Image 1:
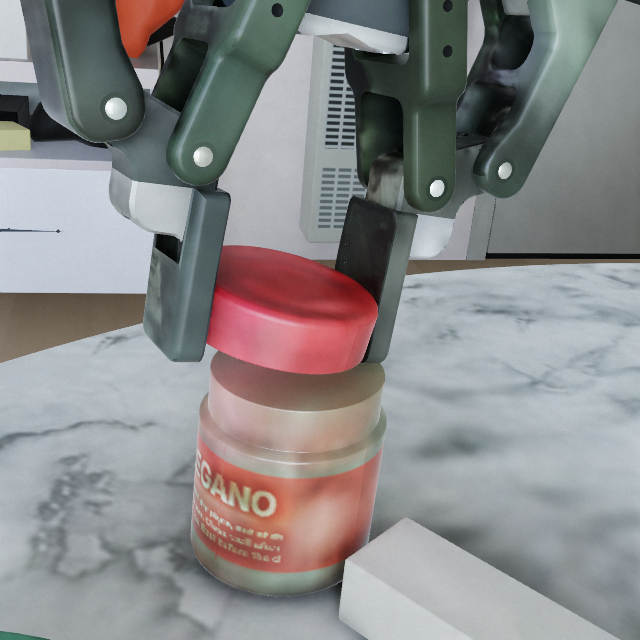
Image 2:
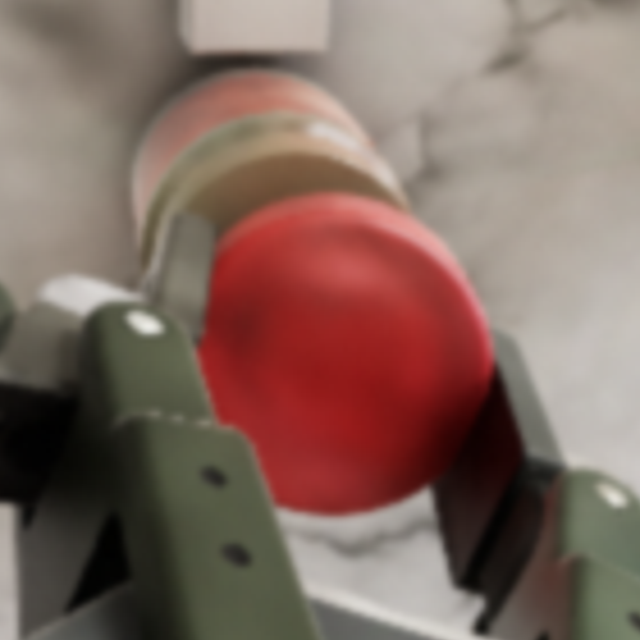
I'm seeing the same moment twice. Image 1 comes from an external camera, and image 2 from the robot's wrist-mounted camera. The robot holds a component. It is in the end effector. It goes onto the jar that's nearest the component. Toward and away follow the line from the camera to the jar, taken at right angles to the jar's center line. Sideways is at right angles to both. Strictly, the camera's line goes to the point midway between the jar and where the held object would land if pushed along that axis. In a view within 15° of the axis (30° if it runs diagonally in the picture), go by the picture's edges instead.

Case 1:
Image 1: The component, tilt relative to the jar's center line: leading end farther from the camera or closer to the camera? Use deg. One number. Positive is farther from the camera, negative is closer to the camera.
-2

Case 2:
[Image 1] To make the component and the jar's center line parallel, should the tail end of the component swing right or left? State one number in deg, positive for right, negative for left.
-11

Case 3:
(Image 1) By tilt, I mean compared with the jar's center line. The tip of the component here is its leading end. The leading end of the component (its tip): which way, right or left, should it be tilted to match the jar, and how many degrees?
Right, 11°

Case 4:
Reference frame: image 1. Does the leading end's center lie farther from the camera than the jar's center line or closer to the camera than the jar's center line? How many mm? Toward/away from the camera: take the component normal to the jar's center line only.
Farther, 0.8 mm

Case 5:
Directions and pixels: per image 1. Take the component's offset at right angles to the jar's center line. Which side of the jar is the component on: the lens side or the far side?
the far side
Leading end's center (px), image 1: (272, 328)
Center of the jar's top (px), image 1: (298, 366)
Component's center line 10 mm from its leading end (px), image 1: (283, 289)
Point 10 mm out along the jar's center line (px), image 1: (301, 328)
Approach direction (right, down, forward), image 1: [-0.08, 0.91, 0.41]
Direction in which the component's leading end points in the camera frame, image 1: [-0.27, 0.89, 0.37]
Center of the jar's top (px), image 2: (293, 282)
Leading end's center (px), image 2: (330, 340)
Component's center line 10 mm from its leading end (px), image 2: (336, 365)
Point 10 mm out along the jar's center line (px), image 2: (307, 310)
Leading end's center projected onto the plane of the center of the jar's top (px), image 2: (317, 314)
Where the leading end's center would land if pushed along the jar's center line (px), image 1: (270, 362)

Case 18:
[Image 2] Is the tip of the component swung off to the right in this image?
Yes.

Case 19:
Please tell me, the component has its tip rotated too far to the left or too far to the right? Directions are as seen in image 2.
Too far to the right.
